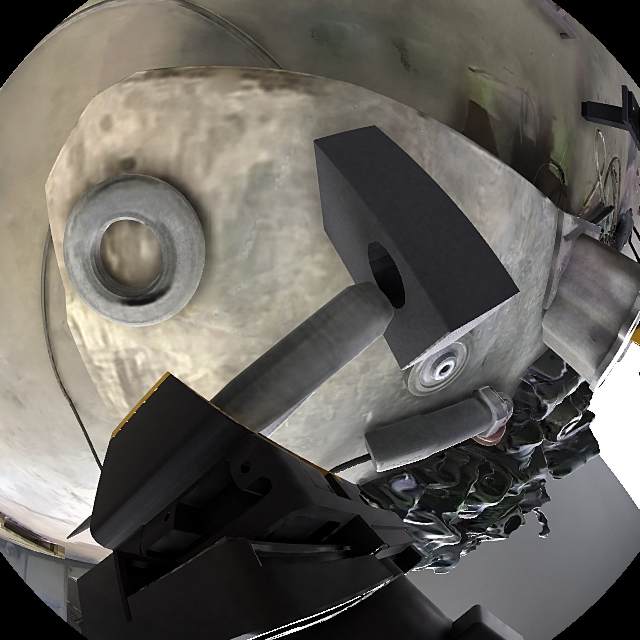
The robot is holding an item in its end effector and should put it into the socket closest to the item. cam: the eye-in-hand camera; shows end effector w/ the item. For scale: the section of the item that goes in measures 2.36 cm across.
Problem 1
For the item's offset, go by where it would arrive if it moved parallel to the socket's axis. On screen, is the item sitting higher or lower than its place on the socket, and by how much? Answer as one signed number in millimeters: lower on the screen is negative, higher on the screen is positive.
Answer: -7.4 mm

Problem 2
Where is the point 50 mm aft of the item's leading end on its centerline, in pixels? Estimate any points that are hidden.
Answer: (282, 377)

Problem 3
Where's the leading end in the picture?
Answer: (379, 298)

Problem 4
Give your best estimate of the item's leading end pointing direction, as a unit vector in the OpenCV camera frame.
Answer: [0.77, -0.63, 0.08]

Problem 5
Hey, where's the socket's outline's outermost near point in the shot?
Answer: (397, 268)

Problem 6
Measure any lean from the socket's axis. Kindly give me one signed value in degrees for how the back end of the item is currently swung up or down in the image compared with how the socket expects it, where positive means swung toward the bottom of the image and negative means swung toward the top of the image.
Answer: +15.1°

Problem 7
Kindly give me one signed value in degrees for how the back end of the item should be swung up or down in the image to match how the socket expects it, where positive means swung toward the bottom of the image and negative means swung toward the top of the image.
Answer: -15.1°

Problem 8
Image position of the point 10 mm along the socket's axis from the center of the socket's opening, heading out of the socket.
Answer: (363, 284)

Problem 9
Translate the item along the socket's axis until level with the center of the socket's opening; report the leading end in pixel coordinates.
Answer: (389, 293)

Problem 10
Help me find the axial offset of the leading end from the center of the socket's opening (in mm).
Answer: 4.9 mm

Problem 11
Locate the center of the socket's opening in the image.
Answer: (385, 275)

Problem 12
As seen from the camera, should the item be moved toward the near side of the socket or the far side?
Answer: near

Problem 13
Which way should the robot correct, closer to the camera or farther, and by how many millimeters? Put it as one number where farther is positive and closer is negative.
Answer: -4.3 mm
